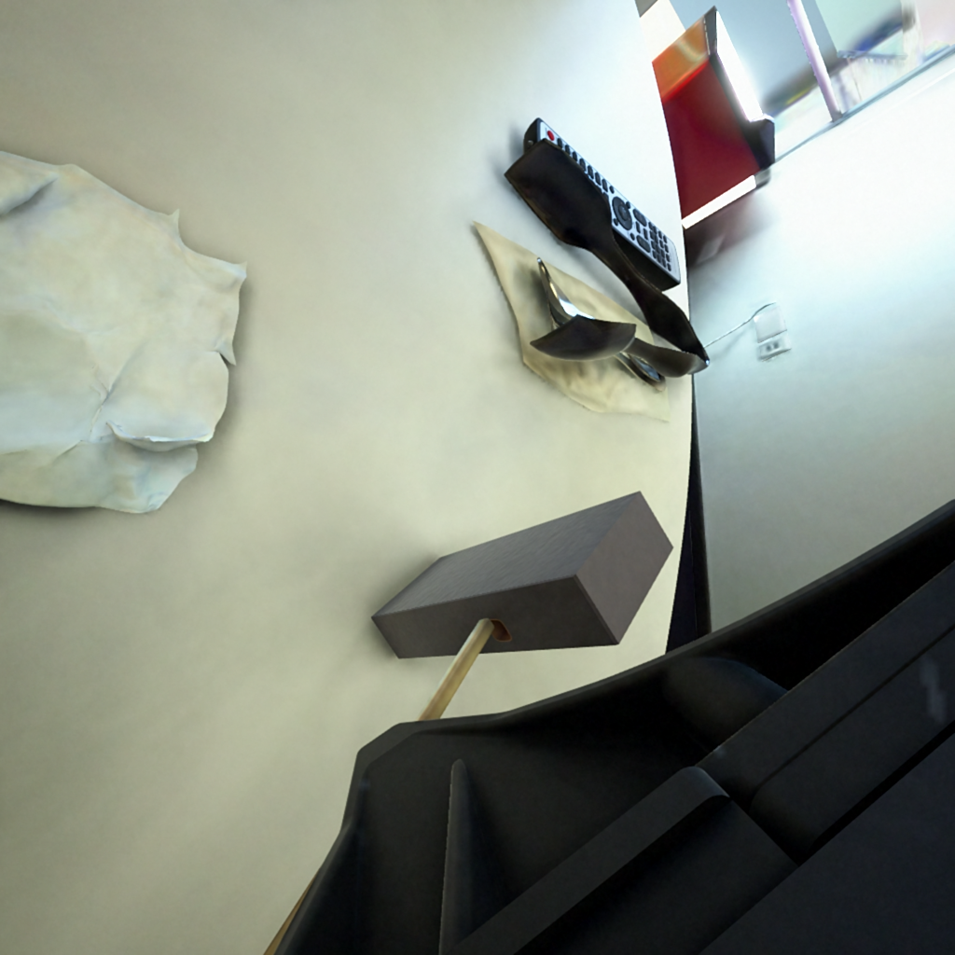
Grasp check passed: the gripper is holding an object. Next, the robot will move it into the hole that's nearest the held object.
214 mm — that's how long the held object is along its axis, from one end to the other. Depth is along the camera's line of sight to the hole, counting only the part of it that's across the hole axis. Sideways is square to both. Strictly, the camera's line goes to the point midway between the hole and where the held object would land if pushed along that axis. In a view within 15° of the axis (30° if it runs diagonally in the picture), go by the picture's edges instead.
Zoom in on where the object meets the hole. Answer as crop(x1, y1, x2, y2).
crop(420, 590, 520, 690)
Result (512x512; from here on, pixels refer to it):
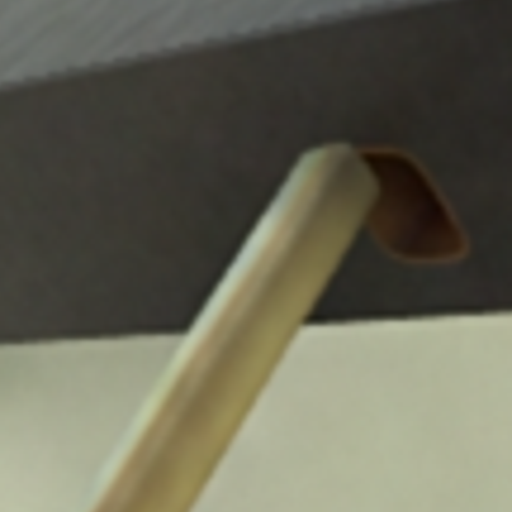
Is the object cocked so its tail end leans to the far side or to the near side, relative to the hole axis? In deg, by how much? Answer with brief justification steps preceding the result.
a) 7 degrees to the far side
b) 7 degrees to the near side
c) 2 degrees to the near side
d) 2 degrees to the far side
If it were straight, the object would be seen about 58° from end-on
It's seen about 51° from end-on
Its tail end leans 58 - 51 = 7° to the near side, so its leading end points to the far side
Final answer: b
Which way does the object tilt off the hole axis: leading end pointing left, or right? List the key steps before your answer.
Leading end at (342, 172)
10 mm back along its center line: (267, 293)
If it were straight, that would be at (242, 287)
The difference has a component of 23.7 px right
At about 18.15 px/mm, that's 23.7 / 18.15 = 1.3 mm
Its tail end leans asin(1.3 / 10) = 7° that way, so its leading end points left
Final answer: Left
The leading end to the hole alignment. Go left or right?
Right
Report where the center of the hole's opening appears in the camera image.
(400, 206)
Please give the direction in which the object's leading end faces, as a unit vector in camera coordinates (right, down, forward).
[0.44, -0.44, 0.78]
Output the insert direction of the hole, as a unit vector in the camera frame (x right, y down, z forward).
[0.59, -0.44, 0.68]
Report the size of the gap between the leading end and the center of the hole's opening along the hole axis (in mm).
0.7 mm
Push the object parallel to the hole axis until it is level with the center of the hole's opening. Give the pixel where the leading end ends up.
(349, 164)
